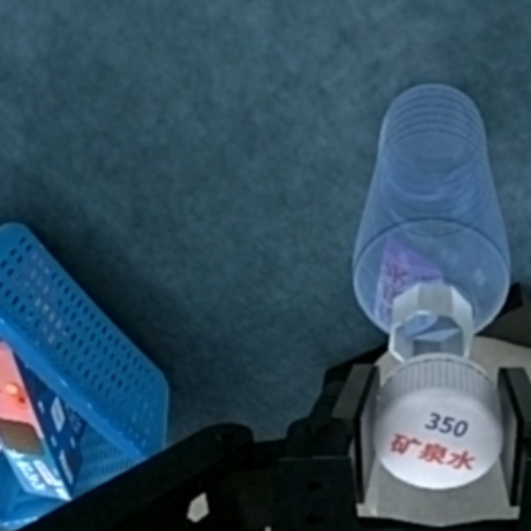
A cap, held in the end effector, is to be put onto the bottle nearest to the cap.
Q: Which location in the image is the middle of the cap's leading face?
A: (438, 404)
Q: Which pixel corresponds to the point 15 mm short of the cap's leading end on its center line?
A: (438, 439)
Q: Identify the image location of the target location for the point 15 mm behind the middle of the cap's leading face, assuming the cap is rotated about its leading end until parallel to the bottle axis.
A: (438, 449)
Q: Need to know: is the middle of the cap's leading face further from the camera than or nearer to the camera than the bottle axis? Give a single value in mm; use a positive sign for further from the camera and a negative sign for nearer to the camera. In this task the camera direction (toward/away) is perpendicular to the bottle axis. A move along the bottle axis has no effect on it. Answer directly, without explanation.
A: -5.2
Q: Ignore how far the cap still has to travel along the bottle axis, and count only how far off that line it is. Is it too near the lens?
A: Yes
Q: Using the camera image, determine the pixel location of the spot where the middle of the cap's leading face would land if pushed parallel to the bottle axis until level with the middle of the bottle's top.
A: (438, 330)
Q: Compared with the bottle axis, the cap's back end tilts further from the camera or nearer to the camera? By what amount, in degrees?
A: nearer, 14°
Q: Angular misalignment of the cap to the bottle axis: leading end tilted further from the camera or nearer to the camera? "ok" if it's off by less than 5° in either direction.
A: further
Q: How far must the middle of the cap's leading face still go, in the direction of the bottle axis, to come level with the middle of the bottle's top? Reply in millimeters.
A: 29.8 mm
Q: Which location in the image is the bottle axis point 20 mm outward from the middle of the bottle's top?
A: (430, 390)
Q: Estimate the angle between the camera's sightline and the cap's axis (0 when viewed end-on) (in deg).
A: 36°
